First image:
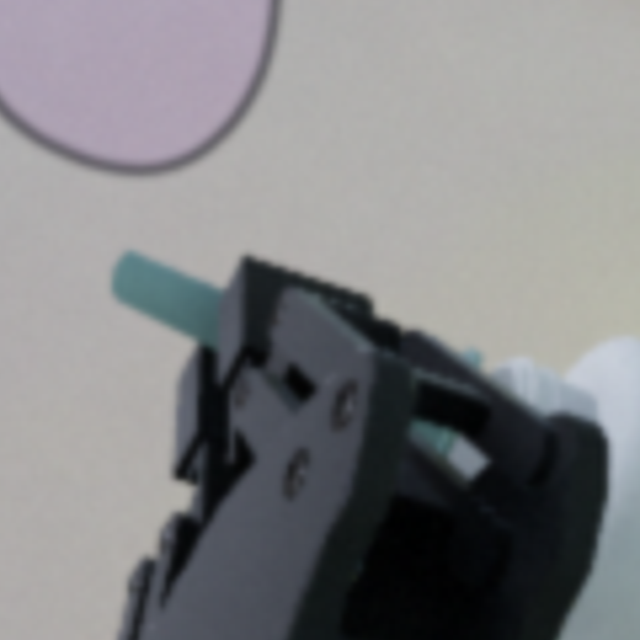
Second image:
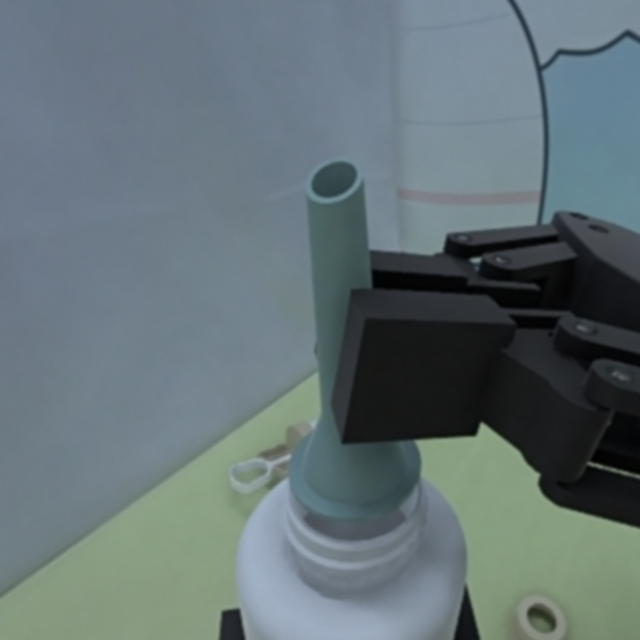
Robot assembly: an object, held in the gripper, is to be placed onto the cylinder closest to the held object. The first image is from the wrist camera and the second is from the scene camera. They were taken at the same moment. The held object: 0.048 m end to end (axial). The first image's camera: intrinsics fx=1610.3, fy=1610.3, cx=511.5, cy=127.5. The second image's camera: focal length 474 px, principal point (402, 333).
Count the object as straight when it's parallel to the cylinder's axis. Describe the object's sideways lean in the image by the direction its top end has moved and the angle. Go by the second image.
Left, 3°

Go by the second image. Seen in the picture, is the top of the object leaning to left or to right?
left

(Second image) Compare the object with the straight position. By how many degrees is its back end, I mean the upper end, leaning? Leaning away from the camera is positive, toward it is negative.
-2°
